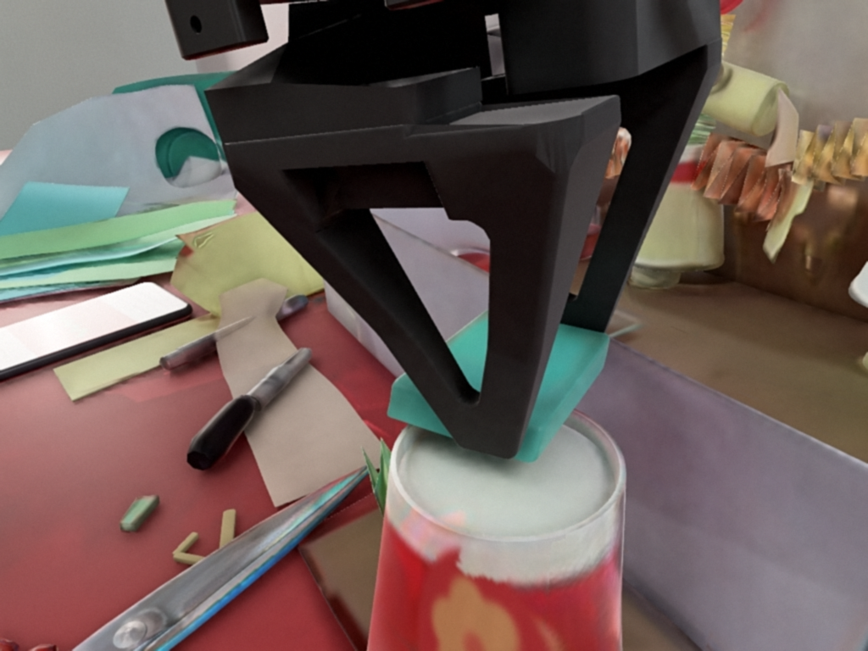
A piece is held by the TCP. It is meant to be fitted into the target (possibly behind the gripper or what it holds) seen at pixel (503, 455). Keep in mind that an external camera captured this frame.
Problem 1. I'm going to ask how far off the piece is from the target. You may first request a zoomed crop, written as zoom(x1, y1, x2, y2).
zoom(370, 230, 740, 600)
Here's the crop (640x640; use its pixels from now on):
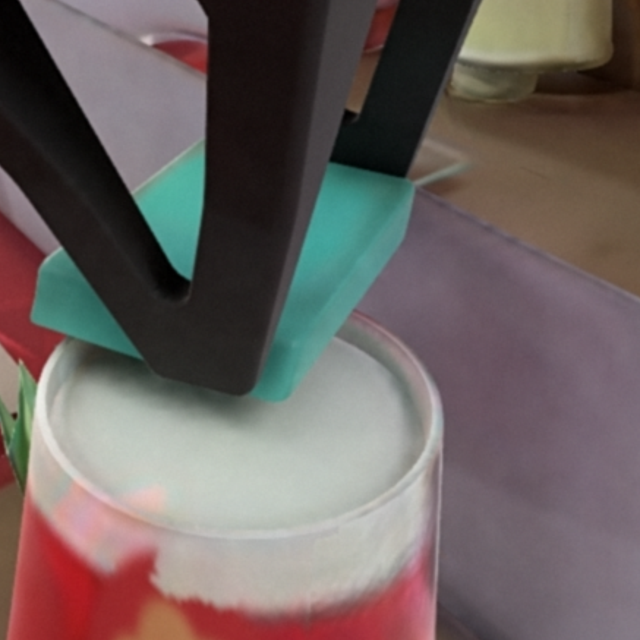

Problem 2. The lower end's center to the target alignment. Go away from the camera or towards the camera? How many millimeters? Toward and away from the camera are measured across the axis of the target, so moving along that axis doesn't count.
towards, 22.2 mm

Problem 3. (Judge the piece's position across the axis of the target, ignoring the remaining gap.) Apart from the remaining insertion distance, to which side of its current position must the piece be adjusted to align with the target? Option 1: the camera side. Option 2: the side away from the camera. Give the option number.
1

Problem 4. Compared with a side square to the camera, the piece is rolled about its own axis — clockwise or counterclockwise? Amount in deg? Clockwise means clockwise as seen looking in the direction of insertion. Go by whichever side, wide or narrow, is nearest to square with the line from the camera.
clockwise, 29°

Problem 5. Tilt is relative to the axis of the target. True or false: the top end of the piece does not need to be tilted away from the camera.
False
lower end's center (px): x=225, y=277
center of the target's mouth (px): x=231, y=389
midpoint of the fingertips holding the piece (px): x=287, y=282
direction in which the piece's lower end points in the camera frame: [0.09, 0.89, 0.46]
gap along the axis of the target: 3.7 mm
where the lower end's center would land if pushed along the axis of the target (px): x=225, y=298
